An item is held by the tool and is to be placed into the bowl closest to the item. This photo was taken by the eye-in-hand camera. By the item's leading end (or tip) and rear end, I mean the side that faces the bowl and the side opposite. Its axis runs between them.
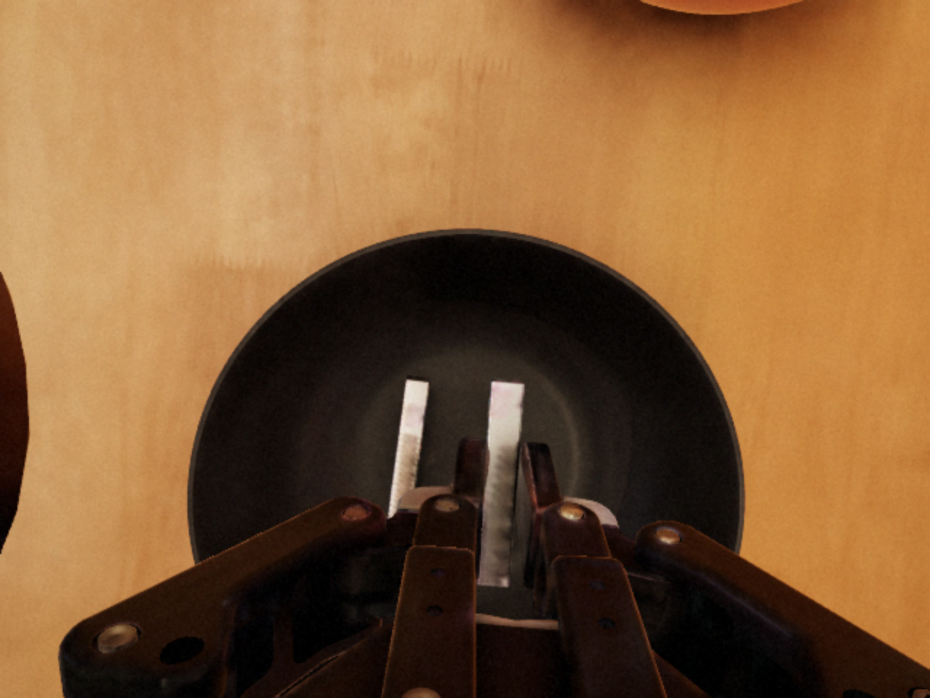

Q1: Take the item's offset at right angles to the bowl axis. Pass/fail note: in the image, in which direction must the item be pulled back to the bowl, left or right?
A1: Left

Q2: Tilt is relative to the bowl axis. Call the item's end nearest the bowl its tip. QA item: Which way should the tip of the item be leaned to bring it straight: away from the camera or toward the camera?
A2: The tip should be leaned 4° toward the camera.

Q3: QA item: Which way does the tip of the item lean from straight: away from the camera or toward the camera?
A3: The tip leans 4° away from the camera.

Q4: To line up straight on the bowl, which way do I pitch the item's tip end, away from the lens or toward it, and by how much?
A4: Toward the lens, 4°

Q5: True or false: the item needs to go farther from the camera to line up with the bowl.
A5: True

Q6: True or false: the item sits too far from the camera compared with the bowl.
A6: False

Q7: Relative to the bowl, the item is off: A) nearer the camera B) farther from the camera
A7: A
